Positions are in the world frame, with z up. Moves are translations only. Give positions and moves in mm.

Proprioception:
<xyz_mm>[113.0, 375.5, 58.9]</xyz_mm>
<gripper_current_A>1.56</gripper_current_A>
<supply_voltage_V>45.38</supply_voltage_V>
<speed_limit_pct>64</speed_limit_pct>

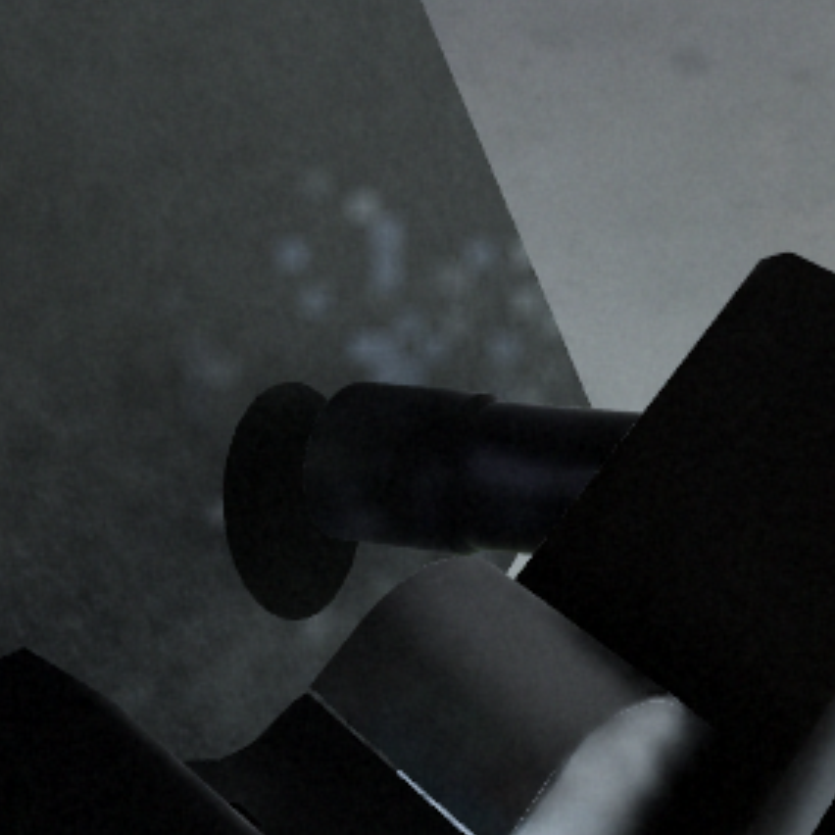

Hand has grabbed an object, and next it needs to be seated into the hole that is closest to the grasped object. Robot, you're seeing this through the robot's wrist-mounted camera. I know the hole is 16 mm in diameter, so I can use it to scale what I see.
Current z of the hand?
58.9
